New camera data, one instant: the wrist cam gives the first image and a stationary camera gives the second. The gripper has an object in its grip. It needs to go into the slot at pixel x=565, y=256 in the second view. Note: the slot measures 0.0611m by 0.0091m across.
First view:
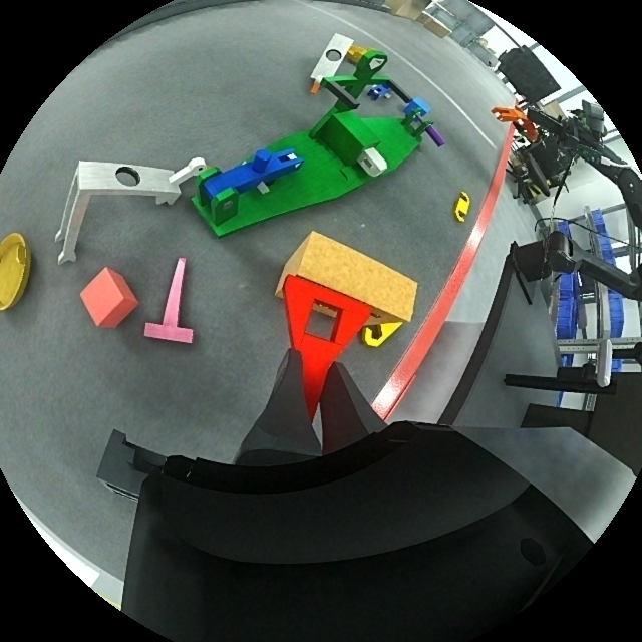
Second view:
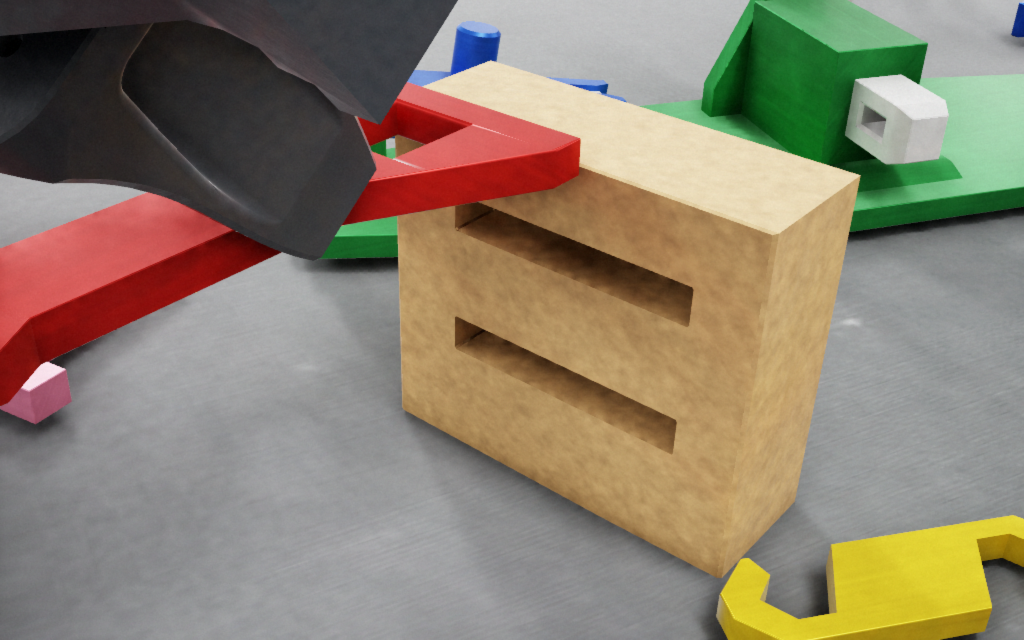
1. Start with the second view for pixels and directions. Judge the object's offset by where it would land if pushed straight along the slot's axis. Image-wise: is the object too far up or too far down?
Too far up

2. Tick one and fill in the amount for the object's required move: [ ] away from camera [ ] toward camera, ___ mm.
Toward camera, 5.3 mm

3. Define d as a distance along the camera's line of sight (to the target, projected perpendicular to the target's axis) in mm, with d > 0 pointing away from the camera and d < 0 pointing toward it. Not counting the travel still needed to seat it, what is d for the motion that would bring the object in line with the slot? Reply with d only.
-5.3

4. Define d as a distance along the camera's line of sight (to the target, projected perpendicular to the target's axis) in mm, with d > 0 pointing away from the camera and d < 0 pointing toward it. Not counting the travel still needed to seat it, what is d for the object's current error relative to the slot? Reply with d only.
5.3
